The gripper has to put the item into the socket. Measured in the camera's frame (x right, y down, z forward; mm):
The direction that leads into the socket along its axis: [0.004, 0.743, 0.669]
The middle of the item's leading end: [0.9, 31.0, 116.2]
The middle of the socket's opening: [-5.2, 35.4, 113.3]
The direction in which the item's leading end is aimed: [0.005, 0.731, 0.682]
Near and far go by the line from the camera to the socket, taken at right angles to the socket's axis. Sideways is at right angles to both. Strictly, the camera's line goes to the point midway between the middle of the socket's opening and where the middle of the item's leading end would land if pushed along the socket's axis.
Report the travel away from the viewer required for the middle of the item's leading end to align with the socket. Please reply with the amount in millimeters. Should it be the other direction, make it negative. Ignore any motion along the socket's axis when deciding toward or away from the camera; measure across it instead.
-5
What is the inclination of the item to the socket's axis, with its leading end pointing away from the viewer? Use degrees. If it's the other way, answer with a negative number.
+1
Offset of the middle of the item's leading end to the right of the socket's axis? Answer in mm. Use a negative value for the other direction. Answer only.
+6
